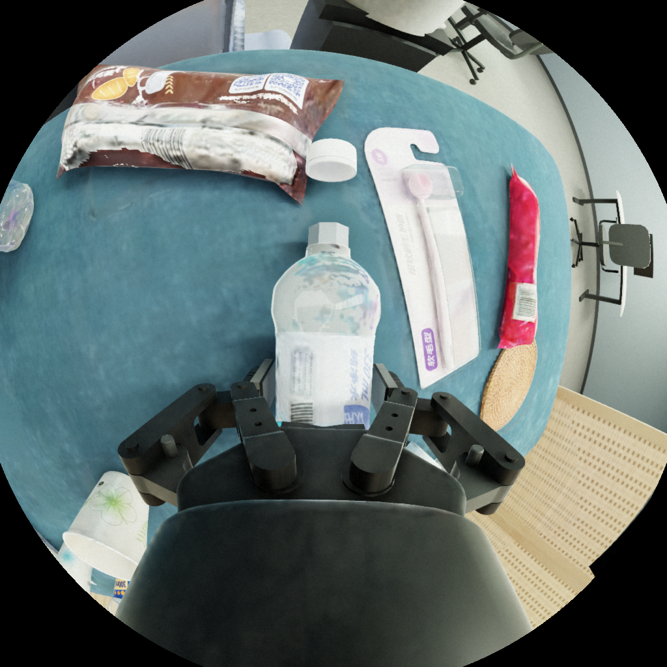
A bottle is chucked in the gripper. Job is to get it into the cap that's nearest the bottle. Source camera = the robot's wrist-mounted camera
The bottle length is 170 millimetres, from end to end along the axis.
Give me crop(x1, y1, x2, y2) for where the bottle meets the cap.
crop(240, 130, 480, 370)
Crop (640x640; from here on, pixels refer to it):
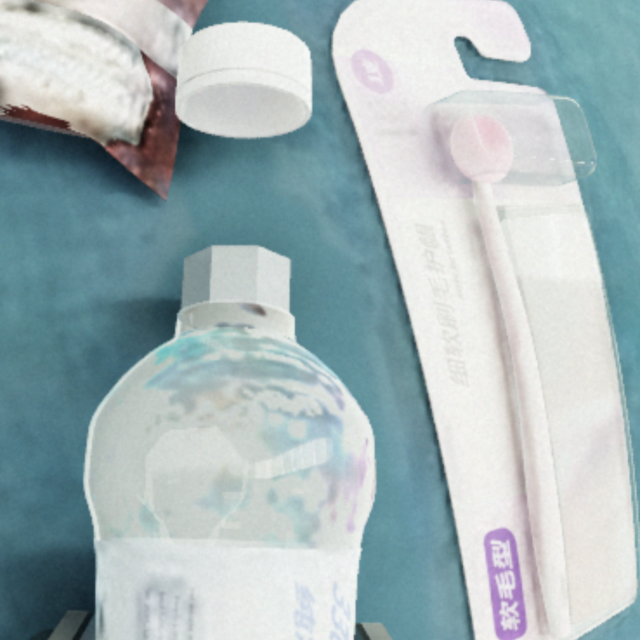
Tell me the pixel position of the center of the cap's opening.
(243, 112)
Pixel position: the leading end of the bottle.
(238, 266)
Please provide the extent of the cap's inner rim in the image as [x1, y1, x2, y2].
[181, 84, 305, 136]
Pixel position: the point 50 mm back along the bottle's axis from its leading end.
(229, 486)
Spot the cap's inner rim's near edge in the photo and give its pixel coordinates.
(244, 84)
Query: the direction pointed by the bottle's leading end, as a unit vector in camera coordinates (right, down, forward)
[0.03, -1.00, -0.02]
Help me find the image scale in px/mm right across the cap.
4.5
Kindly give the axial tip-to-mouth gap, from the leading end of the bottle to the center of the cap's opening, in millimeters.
36 mm
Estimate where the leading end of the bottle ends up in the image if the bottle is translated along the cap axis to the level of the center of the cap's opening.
(243, 125)
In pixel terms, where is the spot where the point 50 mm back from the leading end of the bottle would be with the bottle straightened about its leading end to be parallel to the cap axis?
(231, 485)
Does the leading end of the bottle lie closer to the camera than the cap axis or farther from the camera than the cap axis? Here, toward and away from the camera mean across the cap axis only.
farther
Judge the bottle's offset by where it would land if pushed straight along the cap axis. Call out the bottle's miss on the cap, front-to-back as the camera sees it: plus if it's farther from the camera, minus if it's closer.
+7 mm
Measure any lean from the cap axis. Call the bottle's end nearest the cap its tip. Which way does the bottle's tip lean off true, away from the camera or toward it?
Away
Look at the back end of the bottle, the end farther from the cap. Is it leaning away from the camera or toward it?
Toward it
